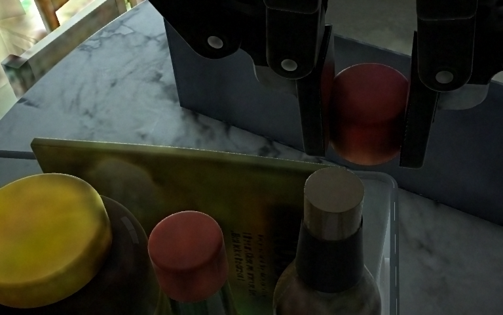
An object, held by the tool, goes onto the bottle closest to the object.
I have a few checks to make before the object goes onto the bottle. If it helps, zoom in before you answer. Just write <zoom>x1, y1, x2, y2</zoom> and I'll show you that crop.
<zoom>250, 0, 460, 210</zoom>
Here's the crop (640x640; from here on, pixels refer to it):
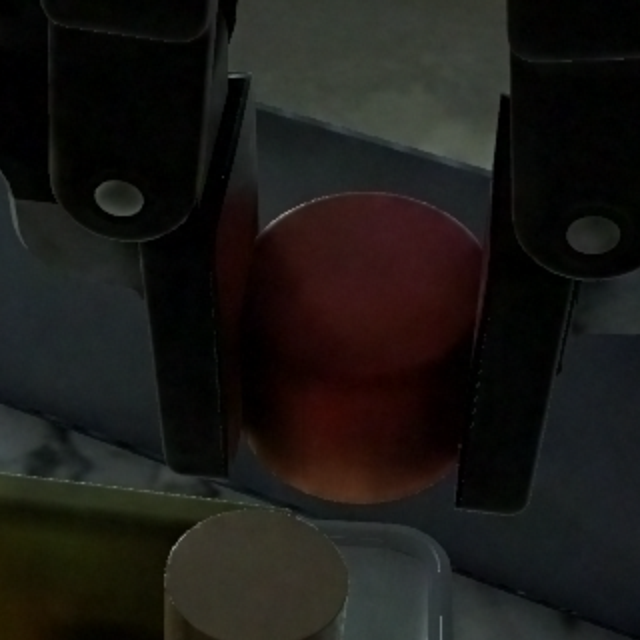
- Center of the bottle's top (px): (256, 575)
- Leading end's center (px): (358, 404)
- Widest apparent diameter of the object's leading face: 243 px
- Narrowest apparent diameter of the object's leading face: 191 px
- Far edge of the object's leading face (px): (364, 311)
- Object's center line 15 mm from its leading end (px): (366, 312)
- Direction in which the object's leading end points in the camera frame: [0.11, 0.57, 0.82]
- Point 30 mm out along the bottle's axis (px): (266, 389)
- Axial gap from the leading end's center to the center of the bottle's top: 28.2 mm
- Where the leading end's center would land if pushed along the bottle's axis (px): (340, 579)
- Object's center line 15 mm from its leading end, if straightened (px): (370, 296)
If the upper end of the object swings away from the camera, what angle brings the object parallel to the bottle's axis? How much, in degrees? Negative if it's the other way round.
9
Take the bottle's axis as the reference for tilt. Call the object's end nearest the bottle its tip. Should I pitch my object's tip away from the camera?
No.
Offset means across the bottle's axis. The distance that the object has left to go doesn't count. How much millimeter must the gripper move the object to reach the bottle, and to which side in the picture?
9.6 mm to the left
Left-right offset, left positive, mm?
-9.6 mm
